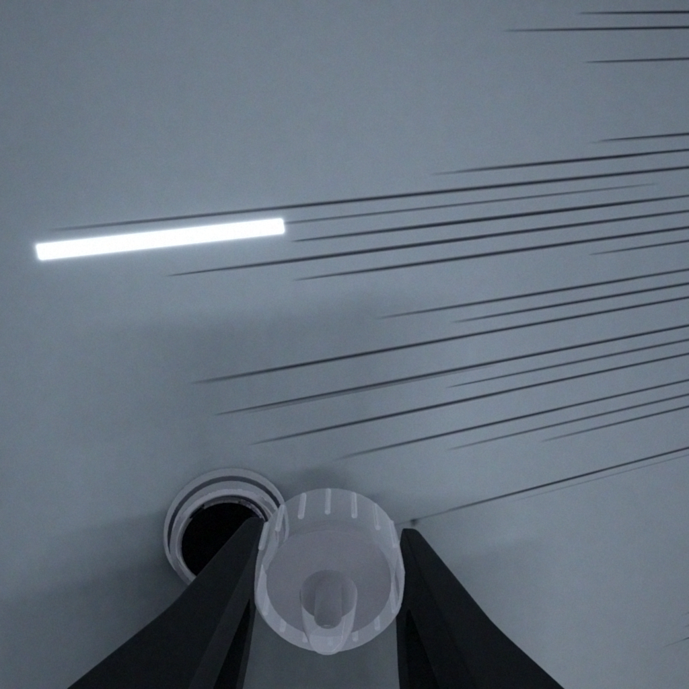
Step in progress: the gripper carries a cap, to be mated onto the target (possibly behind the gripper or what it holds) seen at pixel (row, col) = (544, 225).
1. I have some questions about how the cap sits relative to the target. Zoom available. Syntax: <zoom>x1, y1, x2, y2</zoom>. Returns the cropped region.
<zoom>120, 299, 510, 689</zoom>
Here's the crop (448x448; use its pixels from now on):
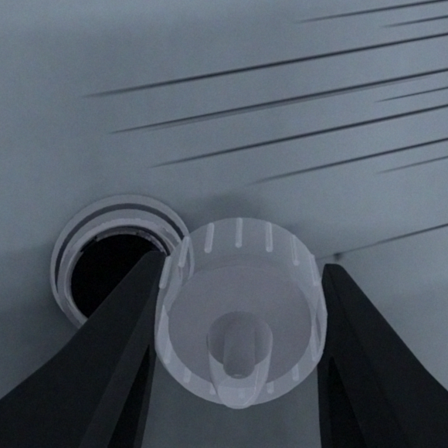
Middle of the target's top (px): (120, 281)
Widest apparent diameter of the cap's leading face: 164 px
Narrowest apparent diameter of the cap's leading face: 145 px
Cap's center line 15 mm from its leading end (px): (239, 349)
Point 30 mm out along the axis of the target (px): (122, 378)
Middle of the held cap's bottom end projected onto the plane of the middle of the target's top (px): (228, 260)
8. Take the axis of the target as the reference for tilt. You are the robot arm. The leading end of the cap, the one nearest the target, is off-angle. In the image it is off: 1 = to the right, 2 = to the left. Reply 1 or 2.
1
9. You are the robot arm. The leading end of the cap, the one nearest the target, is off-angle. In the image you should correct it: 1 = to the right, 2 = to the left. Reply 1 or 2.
2
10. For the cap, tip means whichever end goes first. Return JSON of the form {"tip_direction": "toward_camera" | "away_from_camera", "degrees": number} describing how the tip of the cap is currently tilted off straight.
{"tip_direction": "toward_camera", "degrees": 5}
